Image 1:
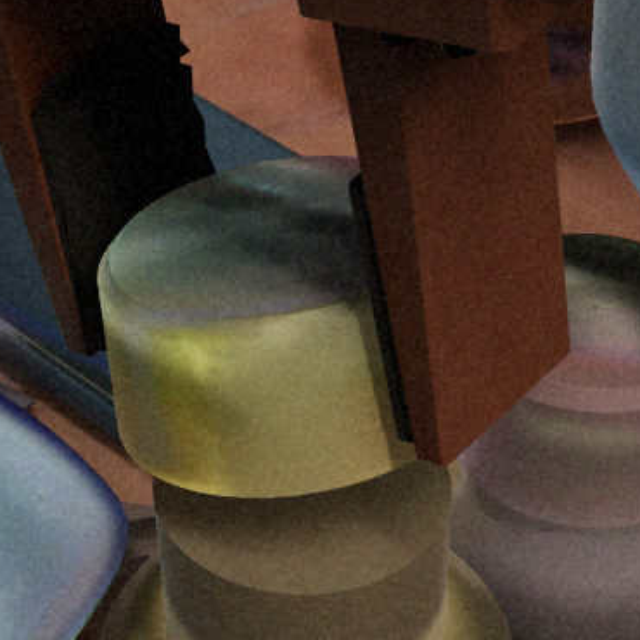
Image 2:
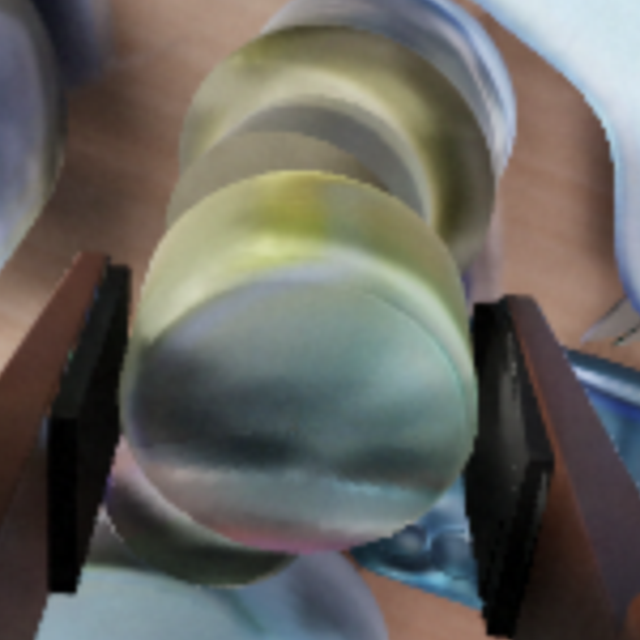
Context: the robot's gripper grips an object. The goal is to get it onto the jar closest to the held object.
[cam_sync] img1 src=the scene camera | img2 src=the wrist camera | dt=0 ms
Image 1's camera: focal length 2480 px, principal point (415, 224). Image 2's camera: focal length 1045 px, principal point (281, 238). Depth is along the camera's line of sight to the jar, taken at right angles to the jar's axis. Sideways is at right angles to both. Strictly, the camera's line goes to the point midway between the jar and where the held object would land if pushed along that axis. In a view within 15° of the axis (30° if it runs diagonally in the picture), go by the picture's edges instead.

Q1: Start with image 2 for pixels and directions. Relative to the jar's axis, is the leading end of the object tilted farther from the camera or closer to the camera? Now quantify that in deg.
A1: 0 deg
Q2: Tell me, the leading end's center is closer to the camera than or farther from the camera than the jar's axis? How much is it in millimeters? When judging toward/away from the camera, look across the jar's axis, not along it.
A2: Farther, 4.4 mm
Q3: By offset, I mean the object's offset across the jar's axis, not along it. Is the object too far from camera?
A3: Yes
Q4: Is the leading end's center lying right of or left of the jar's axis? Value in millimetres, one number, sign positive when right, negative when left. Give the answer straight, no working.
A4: 7.3
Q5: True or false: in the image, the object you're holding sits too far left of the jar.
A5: False
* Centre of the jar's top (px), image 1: (303, 483)
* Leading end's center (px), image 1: (302, 392)
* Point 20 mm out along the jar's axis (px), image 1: (301, 363)
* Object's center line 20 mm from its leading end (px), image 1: (281, 253)
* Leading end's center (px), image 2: (303, 323)
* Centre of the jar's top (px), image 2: (285, 253)
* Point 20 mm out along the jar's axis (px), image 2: (247, 314)
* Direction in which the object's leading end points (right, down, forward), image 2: [0.05, -0.49, 0.87]
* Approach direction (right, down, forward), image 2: [0.25, -0.39, 0.89]
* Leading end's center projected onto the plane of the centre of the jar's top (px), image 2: (315, 299)
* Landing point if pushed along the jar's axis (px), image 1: (302, 437)
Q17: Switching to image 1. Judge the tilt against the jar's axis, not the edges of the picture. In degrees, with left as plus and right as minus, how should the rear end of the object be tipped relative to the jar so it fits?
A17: -7°
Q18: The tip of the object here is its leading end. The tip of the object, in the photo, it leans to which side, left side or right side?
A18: right
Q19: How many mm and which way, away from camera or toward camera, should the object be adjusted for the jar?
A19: 8.5 mm toward the camera.
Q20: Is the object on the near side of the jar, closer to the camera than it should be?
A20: No
